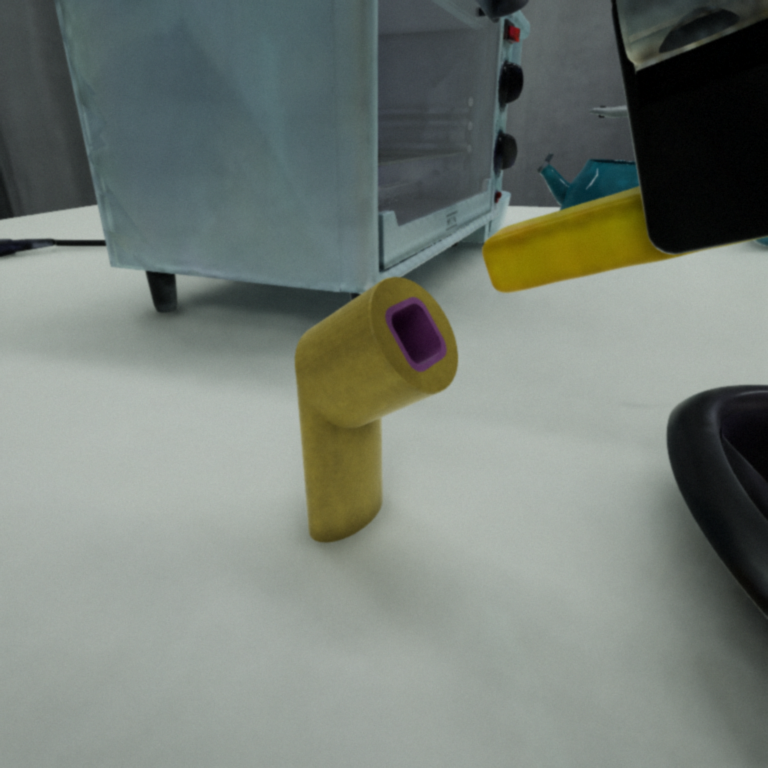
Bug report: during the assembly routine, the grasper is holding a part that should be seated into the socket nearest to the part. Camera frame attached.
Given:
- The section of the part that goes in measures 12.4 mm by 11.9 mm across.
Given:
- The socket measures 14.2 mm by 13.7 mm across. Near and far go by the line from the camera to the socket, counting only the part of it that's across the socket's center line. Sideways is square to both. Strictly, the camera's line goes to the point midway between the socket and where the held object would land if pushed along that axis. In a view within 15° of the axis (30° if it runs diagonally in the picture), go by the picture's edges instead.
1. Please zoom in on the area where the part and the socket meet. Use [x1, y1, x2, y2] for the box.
[220, 30, 680, 490]
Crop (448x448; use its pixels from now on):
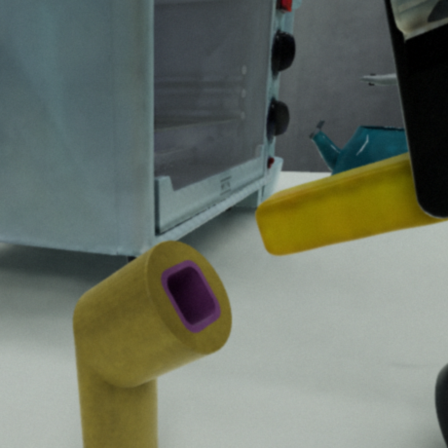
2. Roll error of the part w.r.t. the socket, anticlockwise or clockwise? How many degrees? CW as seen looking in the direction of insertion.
Anticlockwise, 7 degrees
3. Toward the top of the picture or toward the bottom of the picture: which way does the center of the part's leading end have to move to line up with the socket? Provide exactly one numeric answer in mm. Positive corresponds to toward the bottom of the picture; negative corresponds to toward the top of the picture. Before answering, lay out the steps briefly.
Leading end at (266, 227), socket at (192, 295)
Gap along the axis ≈ 25.7 mm
Pushed straight in, it lands at (181, 277)
Its miss has a component of 21.2 px toward the top of the picture
Scale that way ≈ 4.11 px/mm
Offset = 21.2 / 4.11 = 5.2 mm
Final answer: 5.2
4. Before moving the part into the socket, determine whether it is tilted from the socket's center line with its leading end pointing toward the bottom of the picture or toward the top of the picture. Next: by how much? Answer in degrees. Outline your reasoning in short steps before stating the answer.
Leading end at (266, 227)
20 mm back along its center line: (362, 202)
If it were straight, that would be at (353, 176)
The difference has a component of 27.3 px toward the bottom of the picture
At about 5.35 px/mm, that's 27.3 / 5.35 = 5.1 mm
Its tail end leans asin(5.1 / 20) = 15° that way, so its leading end points toward the top of the picture
Final answer: Up, 15 degrees
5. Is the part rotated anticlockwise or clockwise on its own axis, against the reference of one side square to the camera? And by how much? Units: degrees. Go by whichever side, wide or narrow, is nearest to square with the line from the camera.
Anticlockwise, 13 degrees
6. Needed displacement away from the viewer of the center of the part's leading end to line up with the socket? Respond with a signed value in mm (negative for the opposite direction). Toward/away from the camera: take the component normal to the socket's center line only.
0.4
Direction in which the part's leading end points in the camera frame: [-0.77, 0.09, 0.63]
